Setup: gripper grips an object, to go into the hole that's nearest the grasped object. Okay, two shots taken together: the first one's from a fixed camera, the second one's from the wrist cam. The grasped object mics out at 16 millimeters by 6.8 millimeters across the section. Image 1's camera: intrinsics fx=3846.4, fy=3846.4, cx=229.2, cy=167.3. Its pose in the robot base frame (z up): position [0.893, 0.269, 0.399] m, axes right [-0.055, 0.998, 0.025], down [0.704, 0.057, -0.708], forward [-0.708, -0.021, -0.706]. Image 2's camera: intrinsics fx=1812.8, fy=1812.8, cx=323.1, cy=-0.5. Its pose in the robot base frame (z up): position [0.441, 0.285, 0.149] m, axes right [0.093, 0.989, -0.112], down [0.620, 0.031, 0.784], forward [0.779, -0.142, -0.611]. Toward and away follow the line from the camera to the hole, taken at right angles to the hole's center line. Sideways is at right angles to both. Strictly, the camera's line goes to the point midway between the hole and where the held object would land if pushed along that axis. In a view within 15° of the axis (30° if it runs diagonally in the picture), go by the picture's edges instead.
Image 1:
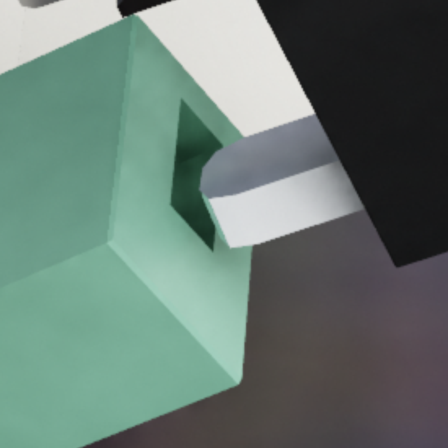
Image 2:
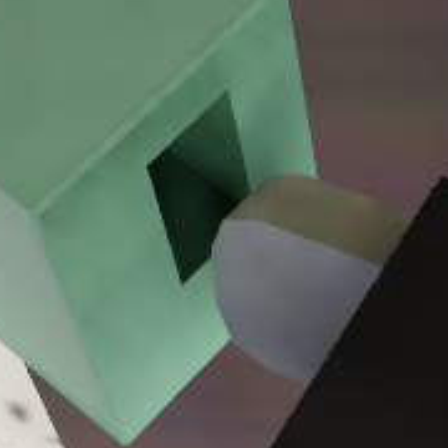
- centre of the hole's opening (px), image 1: (196, 174)
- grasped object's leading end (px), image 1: (211, 203)
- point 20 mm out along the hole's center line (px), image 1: (337, 114)
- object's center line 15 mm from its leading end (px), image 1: (329, 163)
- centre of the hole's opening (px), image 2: (204, 190)
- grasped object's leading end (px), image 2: (236, 253)
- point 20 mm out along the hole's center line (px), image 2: (391, 326)
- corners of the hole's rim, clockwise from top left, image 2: (146, 165), (228, 88), (255, 212), (182, 286)
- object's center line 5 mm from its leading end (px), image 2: (286, 273)
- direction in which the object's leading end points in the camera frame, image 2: [-0.85, -0.26, 0.46]
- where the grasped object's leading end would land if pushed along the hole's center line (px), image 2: (212, 235)
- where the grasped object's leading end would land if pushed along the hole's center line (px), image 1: (191, 211)
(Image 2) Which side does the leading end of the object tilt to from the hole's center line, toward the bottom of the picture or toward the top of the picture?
down
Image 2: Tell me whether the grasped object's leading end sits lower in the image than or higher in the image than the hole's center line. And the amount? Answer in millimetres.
lower, 3 mm
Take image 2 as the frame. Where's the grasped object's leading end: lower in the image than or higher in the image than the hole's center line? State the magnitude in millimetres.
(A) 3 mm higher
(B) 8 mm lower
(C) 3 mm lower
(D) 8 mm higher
C
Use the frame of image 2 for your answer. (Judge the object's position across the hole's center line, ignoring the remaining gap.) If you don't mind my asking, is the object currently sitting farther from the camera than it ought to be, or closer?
farther
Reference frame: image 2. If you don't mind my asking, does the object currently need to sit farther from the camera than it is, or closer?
closer
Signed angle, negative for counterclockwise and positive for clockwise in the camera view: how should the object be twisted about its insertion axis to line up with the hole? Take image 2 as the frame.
-17°
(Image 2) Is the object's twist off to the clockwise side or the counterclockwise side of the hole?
clockwise
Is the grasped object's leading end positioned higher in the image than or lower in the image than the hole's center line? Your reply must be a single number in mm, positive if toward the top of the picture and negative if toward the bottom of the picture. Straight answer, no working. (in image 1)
-4
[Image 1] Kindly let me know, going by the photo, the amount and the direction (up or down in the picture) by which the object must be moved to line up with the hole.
Up, 4 mm
